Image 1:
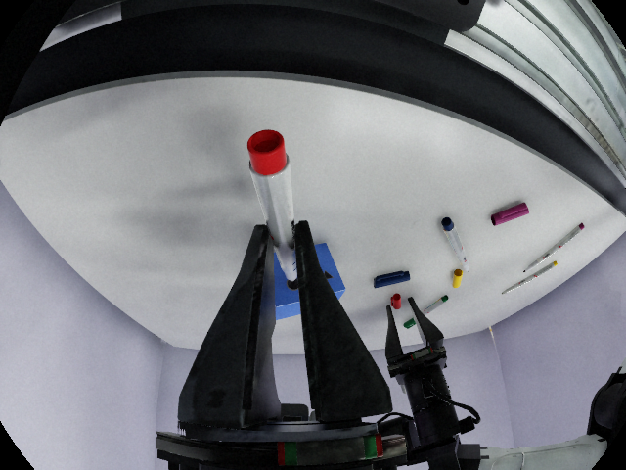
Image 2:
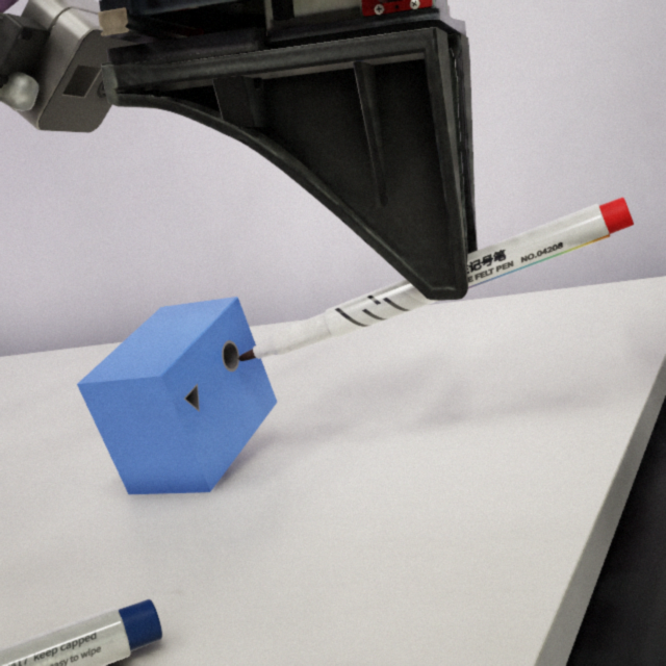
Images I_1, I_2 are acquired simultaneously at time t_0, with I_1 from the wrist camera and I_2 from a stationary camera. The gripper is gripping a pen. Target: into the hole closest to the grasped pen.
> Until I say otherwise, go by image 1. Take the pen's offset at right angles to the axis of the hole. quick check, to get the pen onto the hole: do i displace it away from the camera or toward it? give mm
toward the camera, 1.3 mm
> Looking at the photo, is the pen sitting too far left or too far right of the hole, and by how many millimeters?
Too far left, 1.1 mm
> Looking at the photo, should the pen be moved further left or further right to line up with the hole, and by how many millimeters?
Further right, 1.1 mm
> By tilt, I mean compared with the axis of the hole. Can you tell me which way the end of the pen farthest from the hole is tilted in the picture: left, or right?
Left
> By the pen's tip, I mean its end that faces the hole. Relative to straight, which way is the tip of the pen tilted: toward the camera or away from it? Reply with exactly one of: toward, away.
away
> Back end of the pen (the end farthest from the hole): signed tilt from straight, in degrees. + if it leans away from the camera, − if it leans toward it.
-14°
